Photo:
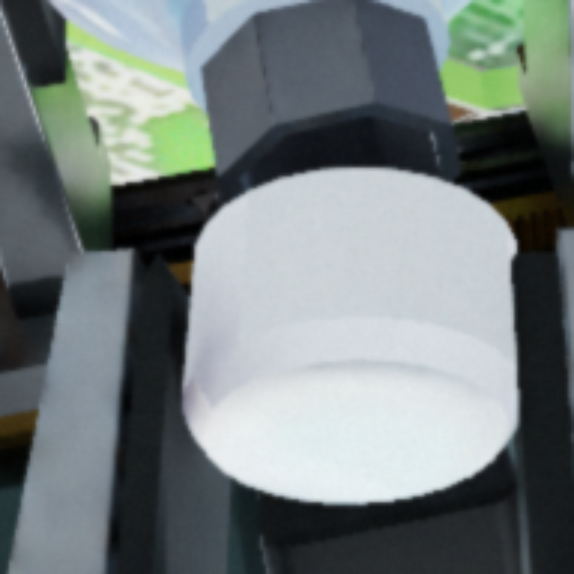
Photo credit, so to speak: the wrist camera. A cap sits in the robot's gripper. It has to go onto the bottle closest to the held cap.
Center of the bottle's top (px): (342, 176)
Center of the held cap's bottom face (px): (358, 264)
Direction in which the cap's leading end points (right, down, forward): [-0.08, -0.76, 0.64]
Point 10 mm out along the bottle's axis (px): (368, 304)
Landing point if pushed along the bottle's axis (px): (345, 201)
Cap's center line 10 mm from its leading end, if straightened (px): (384, 397)
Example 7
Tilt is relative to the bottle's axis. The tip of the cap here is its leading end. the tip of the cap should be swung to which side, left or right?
left
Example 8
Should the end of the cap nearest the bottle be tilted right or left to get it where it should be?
left
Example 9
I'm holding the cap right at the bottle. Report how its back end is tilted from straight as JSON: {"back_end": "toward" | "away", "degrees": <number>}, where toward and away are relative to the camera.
{"back_end": "toward", "degrees": 5.5}
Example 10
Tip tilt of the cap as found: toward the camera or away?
As found, the tip is tilted 5.5° away from the camera.
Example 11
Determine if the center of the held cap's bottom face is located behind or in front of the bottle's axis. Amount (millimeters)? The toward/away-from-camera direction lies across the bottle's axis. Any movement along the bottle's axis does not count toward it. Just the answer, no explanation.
Behind, 3.3 mm
